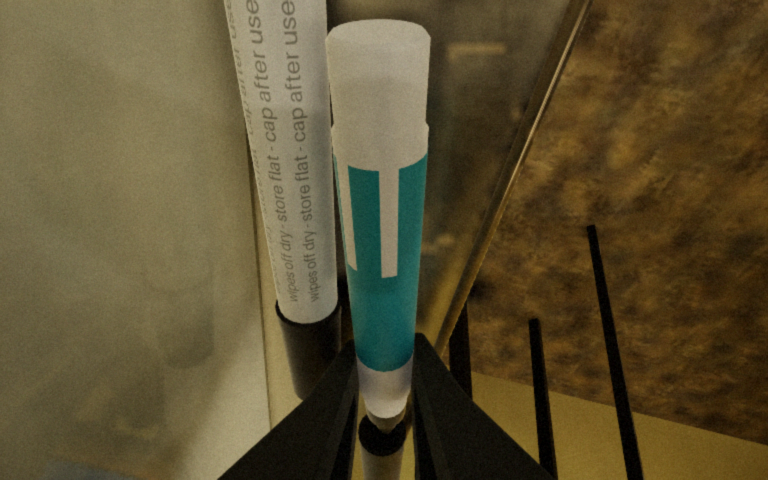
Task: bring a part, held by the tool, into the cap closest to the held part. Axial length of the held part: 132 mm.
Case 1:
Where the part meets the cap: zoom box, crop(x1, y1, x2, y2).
crop(310, 370, 420, 480)
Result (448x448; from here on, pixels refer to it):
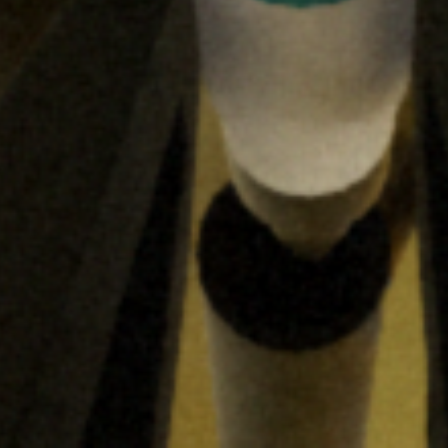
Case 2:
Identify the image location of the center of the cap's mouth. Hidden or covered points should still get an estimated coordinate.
(293, 248)
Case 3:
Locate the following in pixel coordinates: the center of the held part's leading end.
(310, 247)
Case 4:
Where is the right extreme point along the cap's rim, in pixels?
(373, 250)
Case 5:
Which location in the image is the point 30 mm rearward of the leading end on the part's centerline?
(307, 88)
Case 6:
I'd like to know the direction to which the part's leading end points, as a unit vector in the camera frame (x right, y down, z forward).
[0.01, 0.74, 0.67]
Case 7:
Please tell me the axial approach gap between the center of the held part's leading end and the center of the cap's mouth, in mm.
1 mm
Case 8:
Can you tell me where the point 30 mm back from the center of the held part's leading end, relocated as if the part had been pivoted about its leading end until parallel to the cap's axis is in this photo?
(315, 62)
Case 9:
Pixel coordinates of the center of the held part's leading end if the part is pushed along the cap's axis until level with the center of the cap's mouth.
(310, 254)
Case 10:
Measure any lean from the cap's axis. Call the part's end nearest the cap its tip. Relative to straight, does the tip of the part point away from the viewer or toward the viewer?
away
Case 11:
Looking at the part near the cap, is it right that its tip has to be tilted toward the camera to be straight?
Yes
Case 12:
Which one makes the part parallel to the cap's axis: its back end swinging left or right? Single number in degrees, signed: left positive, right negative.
-1
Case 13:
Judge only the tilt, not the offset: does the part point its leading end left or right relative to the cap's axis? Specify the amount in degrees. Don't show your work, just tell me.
right, 1 degree
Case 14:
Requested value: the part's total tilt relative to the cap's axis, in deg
4 degrees
